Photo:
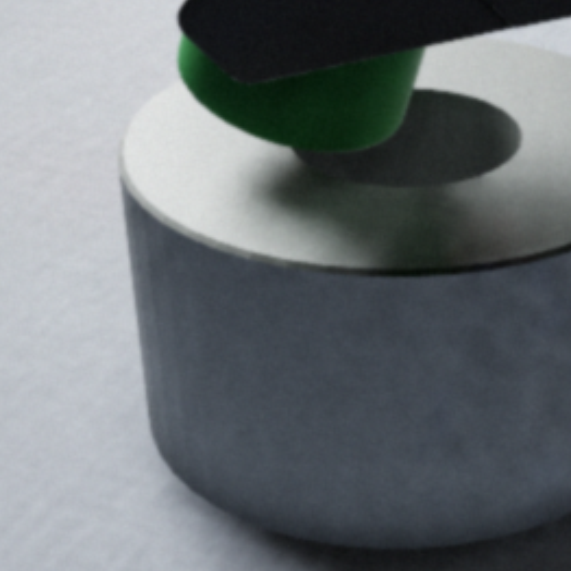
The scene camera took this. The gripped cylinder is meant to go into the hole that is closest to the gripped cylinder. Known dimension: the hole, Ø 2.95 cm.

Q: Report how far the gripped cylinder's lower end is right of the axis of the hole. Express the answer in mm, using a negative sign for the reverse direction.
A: -14.2
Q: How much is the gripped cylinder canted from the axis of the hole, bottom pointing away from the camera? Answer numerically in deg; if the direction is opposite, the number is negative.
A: +7.3
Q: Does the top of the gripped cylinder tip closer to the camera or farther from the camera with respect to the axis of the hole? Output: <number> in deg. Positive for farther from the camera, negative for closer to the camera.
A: -7.3
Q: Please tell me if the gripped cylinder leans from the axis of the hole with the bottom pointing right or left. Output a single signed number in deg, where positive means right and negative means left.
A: -16.4
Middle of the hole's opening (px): (407, 135)
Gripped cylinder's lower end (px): (291, 90)
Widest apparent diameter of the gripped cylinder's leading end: 234 px
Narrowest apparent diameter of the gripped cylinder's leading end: 114 px
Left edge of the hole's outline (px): (289, 137)
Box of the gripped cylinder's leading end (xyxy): [175, 28, 402, 157]
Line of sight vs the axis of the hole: 64.7 degrees
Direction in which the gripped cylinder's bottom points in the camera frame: [-0.36, 0.76, 0.53]
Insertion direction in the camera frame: [-0.06, 0.86, 0.51]
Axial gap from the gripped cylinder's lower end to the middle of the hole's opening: 6.5 mm
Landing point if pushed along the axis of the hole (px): (293, 137)
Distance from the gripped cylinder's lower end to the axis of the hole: 14.2 mm
